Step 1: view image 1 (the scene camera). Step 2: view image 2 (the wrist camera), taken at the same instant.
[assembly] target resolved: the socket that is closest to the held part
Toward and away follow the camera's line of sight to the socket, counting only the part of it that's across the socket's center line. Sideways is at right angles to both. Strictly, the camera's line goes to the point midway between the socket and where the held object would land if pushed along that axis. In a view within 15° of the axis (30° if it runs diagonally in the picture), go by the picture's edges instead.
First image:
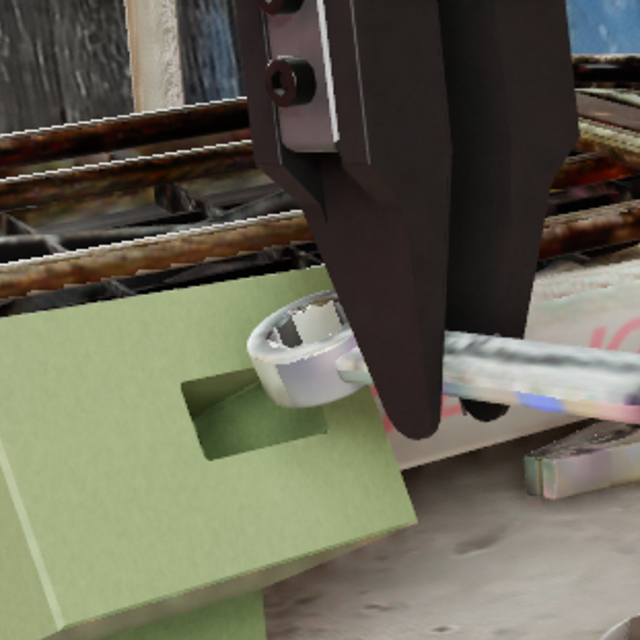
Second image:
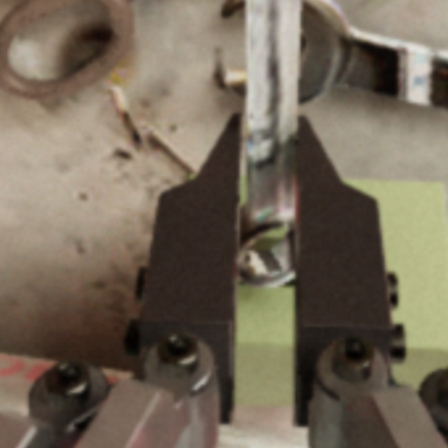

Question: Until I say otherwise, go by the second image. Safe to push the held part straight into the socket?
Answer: Not yet. Swing the held part's back end 23.6 deg towards the camera, pivoting on its leading end. Twist it 23.4 deg clockwise, as seen from its back end. Shift the held part 7 mm away from the camera. Then guide it straight in.

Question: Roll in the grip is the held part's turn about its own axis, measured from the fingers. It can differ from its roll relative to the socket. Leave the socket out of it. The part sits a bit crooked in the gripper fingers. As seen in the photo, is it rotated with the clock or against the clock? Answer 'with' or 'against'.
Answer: against

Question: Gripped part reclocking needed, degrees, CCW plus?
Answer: -21.5°

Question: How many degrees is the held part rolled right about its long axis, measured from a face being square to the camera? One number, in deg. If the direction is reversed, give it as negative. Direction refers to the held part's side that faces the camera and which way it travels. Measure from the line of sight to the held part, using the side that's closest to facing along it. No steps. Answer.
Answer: 20.3

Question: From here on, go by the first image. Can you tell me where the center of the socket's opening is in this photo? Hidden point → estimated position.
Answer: (256, 407)

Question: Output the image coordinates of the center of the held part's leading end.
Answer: (276, 341)

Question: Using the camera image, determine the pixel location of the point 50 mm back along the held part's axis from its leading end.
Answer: (563, 373)

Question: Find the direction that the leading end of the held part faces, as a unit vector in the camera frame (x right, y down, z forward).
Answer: [-0.77, -0.12, 0.63]

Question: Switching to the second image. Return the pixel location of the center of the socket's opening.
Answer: (272, 261)

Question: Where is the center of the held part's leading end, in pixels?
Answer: (269, 275)

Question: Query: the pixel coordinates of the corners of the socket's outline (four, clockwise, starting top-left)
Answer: (225, 235), (322, 239), (322, 287), (220, 284)

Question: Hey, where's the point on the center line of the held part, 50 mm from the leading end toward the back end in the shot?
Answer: (267, 62)

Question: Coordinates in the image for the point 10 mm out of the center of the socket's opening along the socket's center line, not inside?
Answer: (272, 240)

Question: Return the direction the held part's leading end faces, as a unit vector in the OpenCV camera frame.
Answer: [-0.01, 0.90, 0.43]

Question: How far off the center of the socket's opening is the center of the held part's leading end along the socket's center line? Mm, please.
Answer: 8 mm

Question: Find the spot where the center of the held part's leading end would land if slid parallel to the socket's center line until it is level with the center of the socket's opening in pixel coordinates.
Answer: (269, 291)

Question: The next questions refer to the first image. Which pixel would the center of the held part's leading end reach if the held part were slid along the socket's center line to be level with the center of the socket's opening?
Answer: (242, 360)
